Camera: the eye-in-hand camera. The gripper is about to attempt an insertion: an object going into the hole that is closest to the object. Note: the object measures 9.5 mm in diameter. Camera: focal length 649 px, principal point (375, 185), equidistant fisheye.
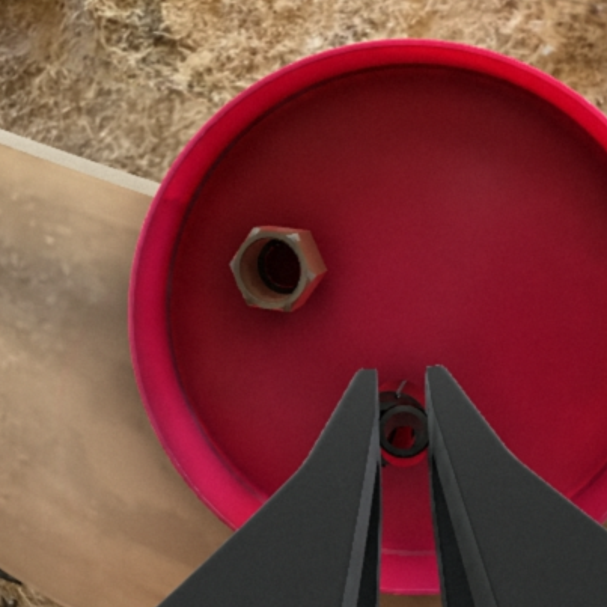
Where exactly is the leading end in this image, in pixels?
(403, 442)

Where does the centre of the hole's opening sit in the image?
(389, 433)

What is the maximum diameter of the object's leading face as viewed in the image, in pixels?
51 px

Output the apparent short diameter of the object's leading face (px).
49 px

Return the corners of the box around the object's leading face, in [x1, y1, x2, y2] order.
[378, 418, 429, 467]

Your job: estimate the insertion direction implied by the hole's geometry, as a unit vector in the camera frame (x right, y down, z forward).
[0.16, 0.02, 0.99]

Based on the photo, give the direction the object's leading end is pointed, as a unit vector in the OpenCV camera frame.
[0.04, 0.51, 0.86]

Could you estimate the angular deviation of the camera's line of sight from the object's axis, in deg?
7.9°

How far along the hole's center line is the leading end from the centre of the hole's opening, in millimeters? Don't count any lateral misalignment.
4.7 mm

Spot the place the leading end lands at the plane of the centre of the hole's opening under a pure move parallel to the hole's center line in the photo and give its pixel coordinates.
(406, 434)

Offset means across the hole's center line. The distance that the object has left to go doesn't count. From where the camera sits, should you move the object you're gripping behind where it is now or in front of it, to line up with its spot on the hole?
Behind

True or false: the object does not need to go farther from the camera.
False

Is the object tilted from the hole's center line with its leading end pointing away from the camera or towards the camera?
Away

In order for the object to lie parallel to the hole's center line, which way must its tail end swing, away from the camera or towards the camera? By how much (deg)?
Away, 30.0°

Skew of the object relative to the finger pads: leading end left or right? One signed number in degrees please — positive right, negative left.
0.2

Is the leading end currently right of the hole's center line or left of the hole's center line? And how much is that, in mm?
Right, 3.3 mm

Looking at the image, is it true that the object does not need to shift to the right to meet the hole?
Yes
